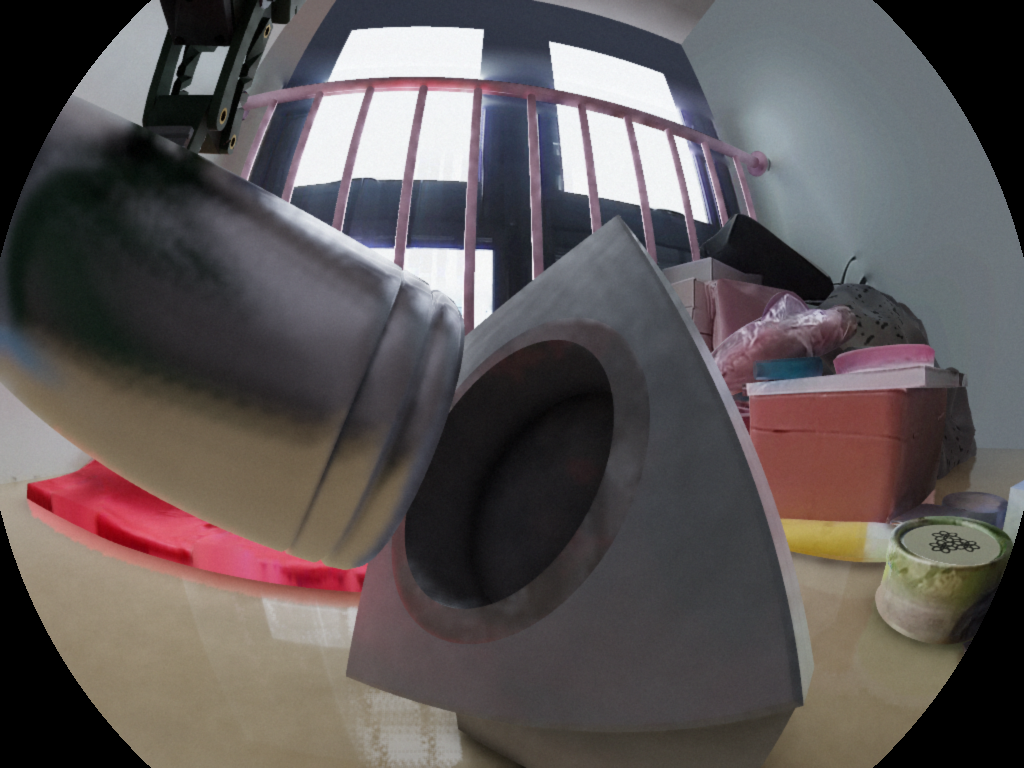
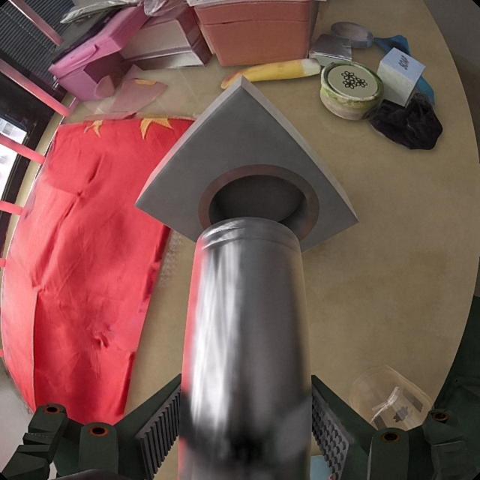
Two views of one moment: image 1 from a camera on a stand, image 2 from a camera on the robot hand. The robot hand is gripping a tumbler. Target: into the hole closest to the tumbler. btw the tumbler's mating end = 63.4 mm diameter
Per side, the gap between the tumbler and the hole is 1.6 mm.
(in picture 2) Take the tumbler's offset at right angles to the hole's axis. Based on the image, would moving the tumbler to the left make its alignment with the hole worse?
Yes
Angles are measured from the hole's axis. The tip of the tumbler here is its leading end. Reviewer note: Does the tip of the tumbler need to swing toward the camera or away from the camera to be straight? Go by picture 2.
The tip needs to swing 7° away from the camera.
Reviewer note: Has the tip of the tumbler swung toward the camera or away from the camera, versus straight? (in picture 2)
The tip has swung 7° toward the camera.
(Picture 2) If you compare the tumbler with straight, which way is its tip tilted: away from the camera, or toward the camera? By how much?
Toward the camera, 7 degrees
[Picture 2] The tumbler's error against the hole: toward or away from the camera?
Away
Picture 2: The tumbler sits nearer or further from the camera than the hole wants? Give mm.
Further, 6 mm.
